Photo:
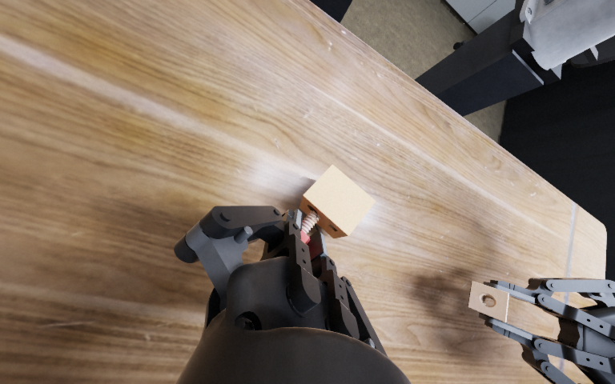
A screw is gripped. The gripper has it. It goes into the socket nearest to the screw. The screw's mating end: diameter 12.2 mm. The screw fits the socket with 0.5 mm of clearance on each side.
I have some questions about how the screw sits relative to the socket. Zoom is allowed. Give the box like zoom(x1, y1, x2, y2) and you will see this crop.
zoom(260, 160, 360, 260)
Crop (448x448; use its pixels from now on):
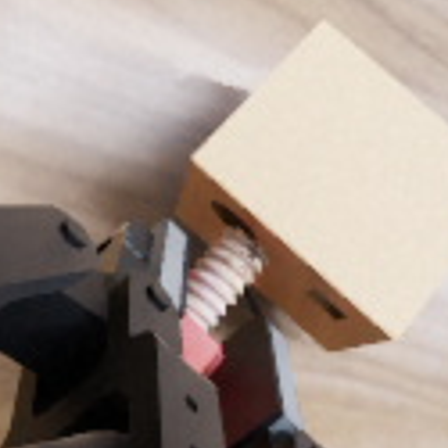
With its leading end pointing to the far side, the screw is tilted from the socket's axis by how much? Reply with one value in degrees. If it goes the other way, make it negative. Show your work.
If it were straight, the screw would be seen about 77° from end-on
It's seen about 78° from end-on
Its tail end leans 78 - 77 = 1° to the far side, so its leading end points to the near side
So: -1
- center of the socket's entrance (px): [233, 222]
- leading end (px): [250, 243]
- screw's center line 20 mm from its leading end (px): [189, 312]
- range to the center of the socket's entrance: 18.3 cm
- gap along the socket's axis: 1.1 mm
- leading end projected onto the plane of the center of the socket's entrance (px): [253, 239]
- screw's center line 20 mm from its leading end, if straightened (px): [189, 311]
